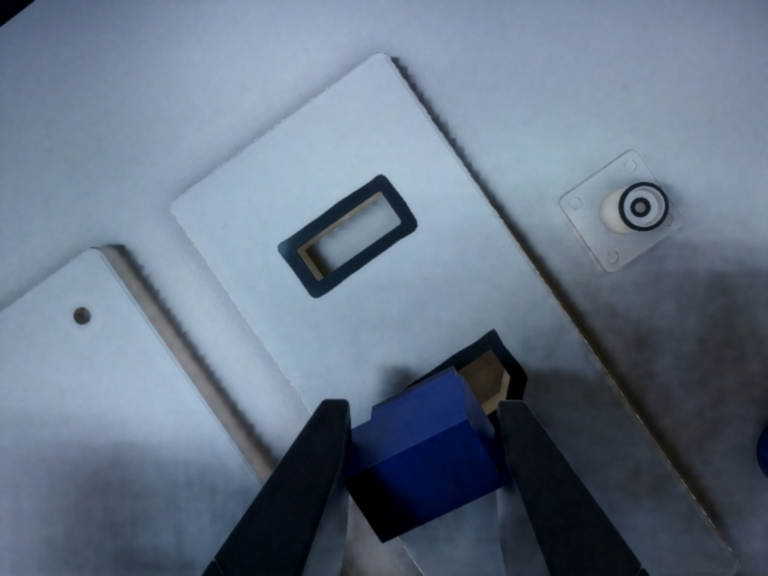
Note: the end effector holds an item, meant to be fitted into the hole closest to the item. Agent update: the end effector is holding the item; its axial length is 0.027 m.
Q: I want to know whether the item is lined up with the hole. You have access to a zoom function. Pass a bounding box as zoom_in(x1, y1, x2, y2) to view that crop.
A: zoom_in(280, 280, 560, 560)
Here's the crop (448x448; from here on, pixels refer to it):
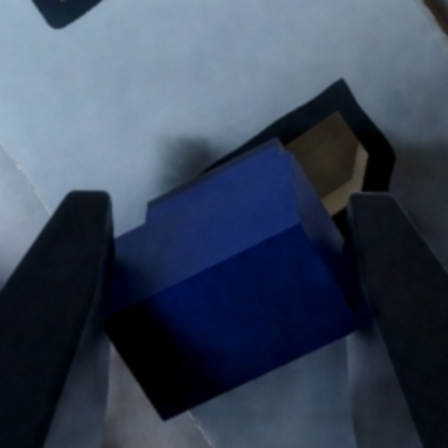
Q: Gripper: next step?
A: Swing the item's tail end 13.7° up in the image, pivoting on its leading end. Shift the item 7.7 mm right. Then slide it straight in.
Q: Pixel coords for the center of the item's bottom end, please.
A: (228, 198)
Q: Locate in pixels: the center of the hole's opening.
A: (295, 190)
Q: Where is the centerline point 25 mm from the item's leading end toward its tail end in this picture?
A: (229, 314)
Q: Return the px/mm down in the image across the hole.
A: 8.5
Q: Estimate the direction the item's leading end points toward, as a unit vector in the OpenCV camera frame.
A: [0.05, -0.28, 0.96]
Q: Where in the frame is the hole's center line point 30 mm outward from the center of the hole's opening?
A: (310, 254)
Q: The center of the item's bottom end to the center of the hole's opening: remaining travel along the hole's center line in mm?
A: Can't tell exactly from nearly end-on: about 0 to 14 mm. A look from the side would settle it.
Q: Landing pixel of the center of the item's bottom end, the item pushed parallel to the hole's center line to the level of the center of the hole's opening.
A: (229, 190)
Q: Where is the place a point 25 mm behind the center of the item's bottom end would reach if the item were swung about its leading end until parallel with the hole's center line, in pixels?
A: (225, 253)
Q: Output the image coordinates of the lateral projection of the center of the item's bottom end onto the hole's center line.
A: (297, 197)
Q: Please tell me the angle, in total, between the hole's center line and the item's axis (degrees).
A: 13.7°
